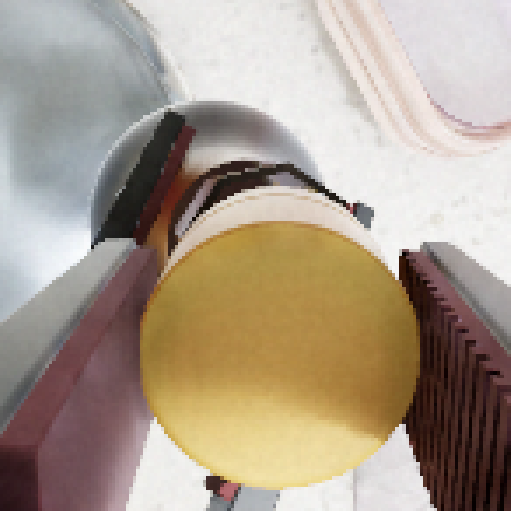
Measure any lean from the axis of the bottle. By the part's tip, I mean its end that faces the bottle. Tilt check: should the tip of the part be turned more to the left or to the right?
left

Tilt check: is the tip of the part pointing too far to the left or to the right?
right

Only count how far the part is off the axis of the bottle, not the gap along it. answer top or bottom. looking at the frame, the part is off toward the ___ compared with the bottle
bottom

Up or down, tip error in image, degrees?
Up 8.2°

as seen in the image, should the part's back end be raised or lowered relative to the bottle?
it should be raised.
